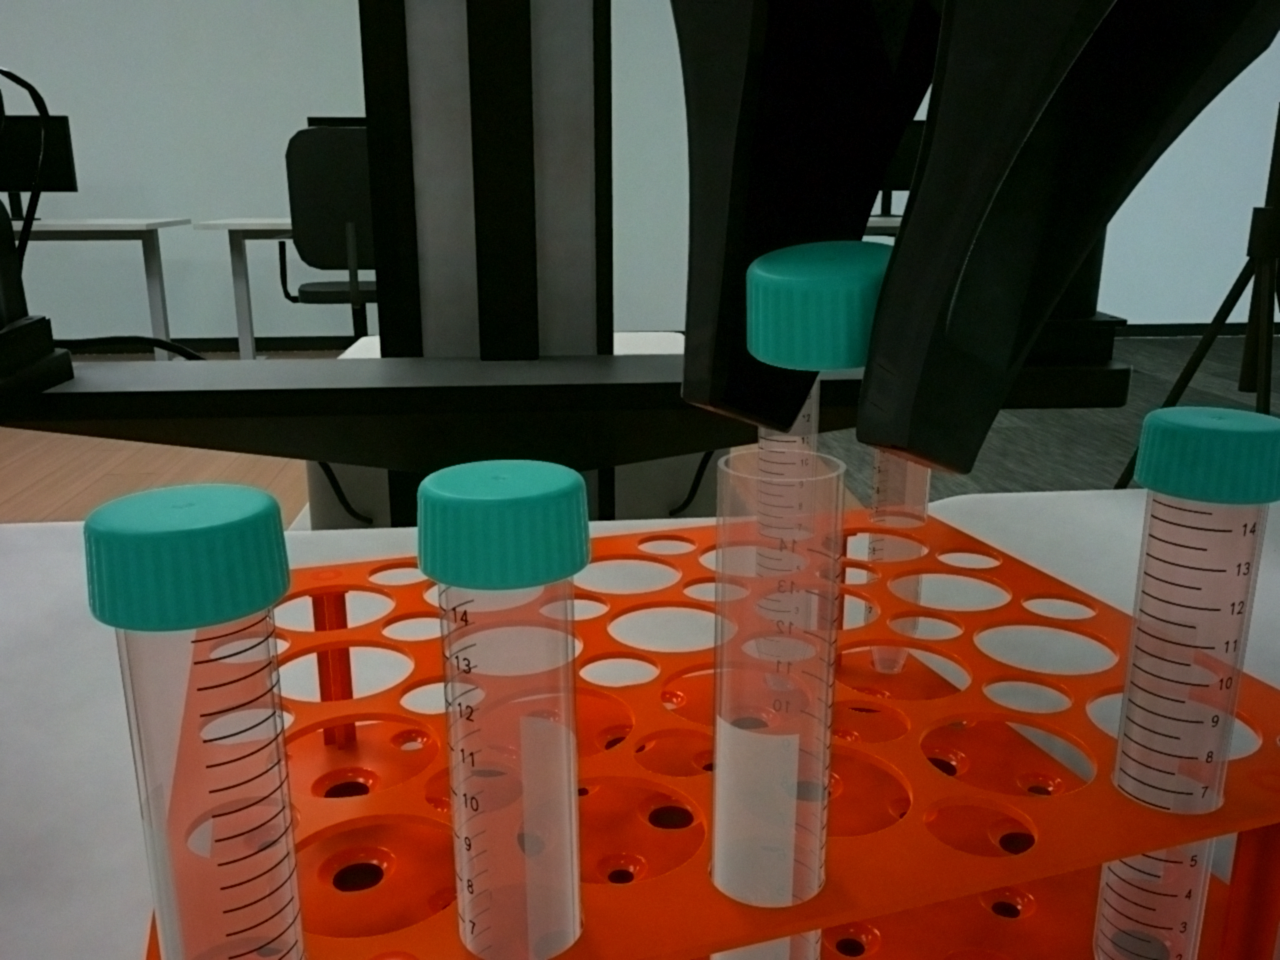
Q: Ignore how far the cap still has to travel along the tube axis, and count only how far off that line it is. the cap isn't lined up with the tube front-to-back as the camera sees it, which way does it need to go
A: back, away from the camera
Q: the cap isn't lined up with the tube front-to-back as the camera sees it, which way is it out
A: forward, toward the camera
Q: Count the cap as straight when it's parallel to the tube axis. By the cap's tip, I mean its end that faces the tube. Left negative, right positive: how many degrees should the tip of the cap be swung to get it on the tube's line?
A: -4.3°
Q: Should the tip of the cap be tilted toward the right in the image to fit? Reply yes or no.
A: no
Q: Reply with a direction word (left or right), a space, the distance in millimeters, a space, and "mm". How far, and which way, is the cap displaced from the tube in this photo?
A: right 5.7 mm
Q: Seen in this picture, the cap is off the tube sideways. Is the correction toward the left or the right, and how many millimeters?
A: Toward the left, 5.7 mm
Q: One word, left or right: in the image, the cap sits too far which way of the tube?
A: right
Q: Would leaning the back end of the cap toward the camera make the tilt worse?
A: Yes
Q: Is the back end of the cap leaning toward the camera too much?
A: Yes
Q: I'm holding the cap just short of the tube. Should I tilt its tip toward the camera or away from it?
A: Toward the camera.
